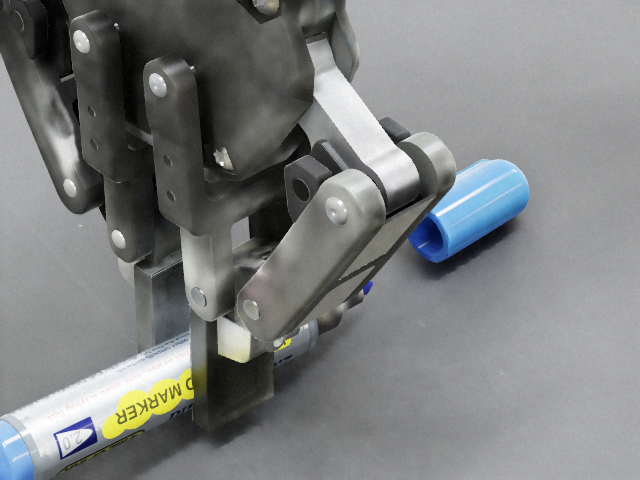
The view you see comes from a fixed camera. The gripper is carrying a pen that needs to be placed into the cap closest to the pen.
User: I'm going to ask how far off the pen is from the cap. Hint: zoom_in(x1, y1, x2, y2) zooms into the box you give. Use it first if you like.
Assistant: zoom_in(340, 170, 500, 330)
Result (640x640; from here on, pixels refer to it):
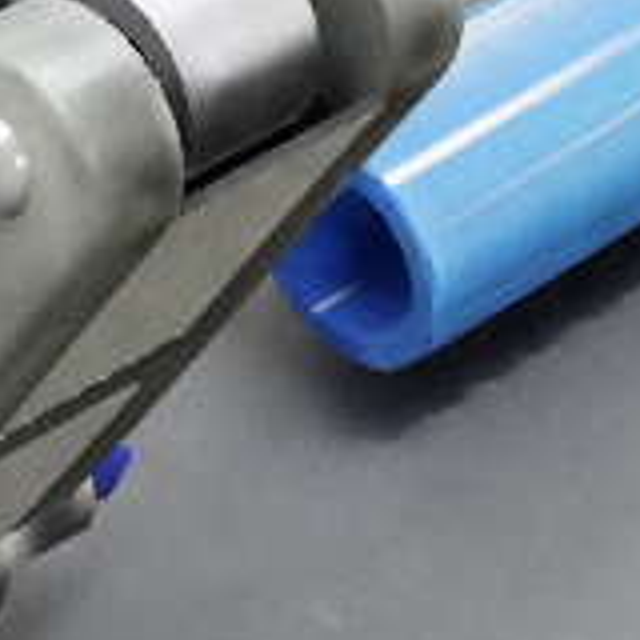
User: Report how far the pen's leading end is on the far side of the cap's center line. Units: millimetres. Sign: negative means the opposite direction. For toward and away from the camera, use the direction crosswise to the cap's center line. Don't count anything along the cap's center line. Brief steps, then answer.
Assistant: Leading end at (126, 451), cap at (343, 257)
Gap along the axis ≈ 25.5 mm
Pushed straight in, it lands at (389, 292)
Its miss has a component of 21.4 px closer to the camera
Scale that way ≈ 8.51 px/mm
Offset = 21.4 / 8.51 = 2.5 mm
Answer: -2.5
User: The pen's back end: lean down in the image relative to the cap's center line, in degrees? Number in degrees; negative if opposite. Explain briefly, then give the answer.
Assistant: Leading end at (126, 451)
10 mm back along its center line: (18, 502)
If it were straight, that would be at (19, 516)
The difference has a component of 11.9 px up in the image
At about 15.08 px/mm, that's 11.9 / 15.08 = 0.8 mm
Its back end leans asin(0.8 / 10) = 5° that way, so its leading end points down in the image
Answer: -5
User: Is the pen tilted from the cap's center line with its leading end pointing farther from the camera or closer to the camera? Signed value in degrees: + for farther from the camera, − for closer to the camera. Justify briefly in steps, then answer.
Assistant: Leading end at (126, 451)
10 mm back along its center line: (18, 502)
If it were straight, that would be at (19, 516)
The difference has a component of 5.2 px closer to the camera
At about 8.12 px/mm, that's 5.2 / 8.12 = 0.6 mm
Its back end leans asin(0.6 / 10) = 3° that way, so its leading end points farther from the camera
Answer: 3
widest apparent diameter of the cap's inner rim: 189 px
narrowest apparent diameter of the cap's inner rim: 111 px
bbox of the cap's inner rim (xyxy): [276, 171, 411, 343]
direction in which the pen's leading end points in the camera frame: [0.74, -0.33, 0.59]
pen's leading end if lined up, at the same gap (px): (80, 414)
